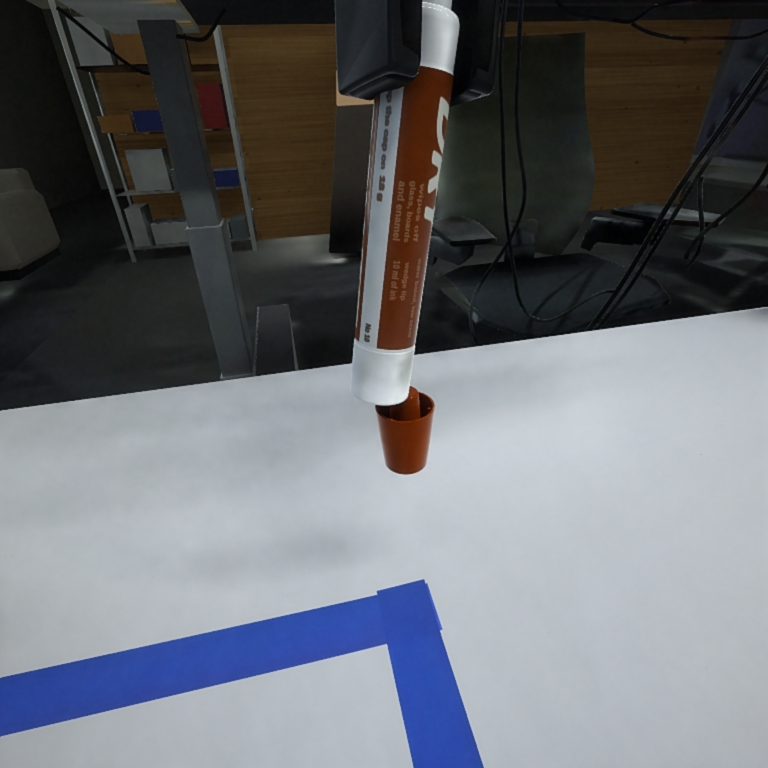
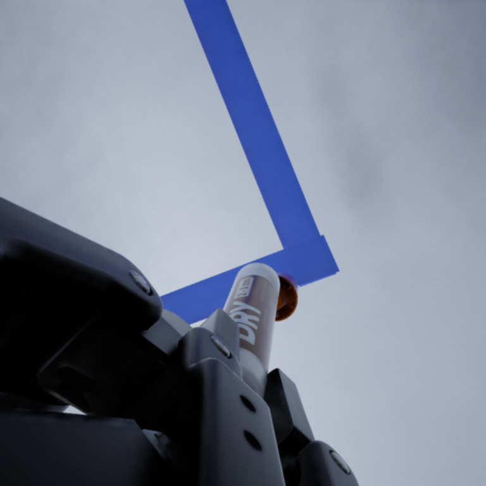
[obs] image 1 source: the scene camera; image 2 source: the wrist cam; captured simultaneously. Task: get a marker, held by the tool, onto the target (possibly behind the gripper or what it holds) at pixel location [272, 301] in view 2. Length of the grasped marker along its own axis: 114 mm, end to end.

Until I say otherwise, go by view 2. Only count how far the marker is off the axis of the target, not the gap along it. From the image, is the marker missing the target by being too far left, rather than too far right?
Yes

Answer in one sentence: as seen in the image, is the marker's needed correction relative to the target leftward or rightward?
Its needed correction is rightward.

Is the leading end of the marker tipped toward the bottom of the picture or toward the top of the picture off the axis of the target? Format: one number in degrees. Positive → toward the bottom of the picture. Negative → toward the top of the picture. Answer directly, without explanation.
-7

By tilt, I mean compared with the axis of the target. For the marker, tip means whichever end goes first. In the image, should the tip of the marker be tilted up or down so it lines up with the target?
down

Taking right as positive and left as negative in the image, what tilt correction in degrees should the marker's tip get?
6°

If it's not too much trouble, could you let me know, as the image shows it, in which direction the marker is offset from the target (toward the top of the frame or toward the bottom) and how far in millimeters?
Toward the top of the frame, 7.0 mm

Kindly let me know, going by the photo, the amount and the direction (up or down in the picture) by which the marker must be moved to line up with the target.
Down, 7.0 mm
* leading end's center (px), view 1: x=379, y=391
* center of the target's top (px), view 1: x=404, y=391
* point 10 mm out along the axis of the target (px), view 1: x=404, y=363
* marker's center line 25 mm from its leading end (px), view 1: x=388, y=312
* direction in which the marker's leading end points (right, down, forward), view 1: [-0.10, 0.89, 0.43]
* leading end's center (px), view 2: x=257, y=284
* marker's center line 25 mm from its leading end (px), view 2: x=251, y=305
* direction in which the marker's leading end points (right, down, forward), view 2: [0.10, -0.22, 0.97]
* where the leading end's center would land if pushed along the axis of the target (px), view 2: x=258, y=283
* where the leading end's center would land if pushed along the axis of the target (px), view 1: x=379, y=399
